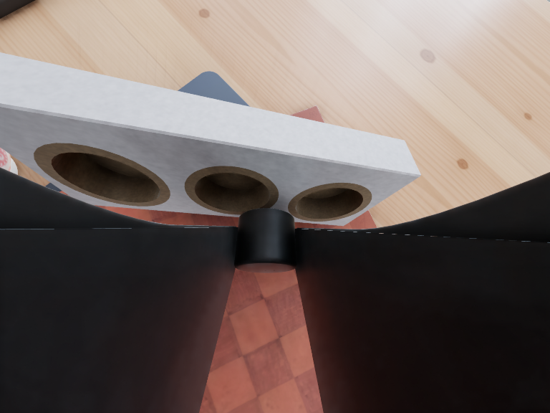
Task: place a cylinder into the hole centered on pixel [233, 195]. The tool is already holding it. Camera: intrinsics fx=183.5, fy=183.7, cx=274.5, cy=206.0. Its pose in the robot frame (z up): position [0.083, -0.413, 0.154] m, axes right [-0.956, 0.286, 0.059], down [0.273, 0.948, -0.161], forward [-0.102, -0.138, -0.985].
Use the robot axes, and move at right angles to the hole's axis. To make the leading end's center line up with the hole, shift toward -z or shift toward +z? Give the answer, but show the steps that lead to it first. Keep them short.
Move to the right ≈ -16.8 mm, along [-0.95, 0.31, -0.08]
Move further from the camera ≈ -11.3 mm, along [0.17, 0.28, -0.95]
z: -16.8 × -0.08 + -11.3 × -0.95 = 12.1 mm
So: +z

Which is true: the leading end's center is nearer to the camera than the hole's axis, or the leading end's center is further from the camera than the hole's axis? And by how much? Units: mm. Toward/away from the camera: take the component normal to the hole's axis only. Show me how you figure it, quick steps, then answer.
Leading end at x=266, y=220, hole at x=233, y=195
Gap along the axis ≈ 7.2 mm
Pushed straight in, it lands at x=266, y=208
Its miss has a component of 10.8 px further from the camera
Scale that way ≈ 0.95 px/mm
Offset = 10.8 / 0.95 = 11.4 mm
So: Further, 11.4 mm

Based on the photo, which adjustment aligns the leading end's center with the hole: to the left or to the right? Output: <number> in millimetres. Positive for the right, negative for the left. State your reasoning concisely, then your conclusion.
Leading end at x=266, y=220, hole at x=233, y=195
Gap along the axis ≈ 7.2 mm
Pushed straight in, it lands at x=266, y=208
Its miss has a component of 33.5 px to the right
Scale that way ≈ 1.99 px/mm
Offset = 33.5 / 1.99 = 16.8 mm
So: -16.8

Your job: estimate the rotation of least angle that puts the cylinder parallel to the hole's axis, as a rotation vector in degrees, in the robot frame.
[0, 0, 1]

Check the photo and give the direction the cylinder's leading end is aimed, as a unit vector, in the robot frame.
[-0.29, -0.90, -0.32]

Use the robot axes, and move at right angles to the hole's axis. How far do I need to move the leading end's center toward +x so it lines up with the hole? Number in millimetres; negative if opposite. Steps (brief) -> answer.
Move to the right ≈ -16.8 mm, along [-0.95, 0.31, -0.08]
Move further from the camera ≈ -11.3 mm, along [0.17, 0.28, -0.95]
x: -16.8 × -0.95 + -11.3 × 0.17 = 14.0 mm
So: 14.0

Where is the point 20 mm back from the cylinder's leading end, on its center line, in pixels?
x=265, y=259

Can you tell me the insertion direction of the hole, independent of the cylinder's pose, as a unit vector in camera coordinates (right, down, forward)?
[-0.02, -0.89, 0.46]

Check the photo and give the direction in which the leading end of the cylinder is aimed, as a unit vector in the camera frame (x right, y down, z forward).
[0.00, -0.88, 0.47]

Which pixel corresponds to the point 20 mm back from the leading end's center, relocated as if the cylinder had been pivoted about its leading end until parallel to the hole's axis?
x=266, y=259
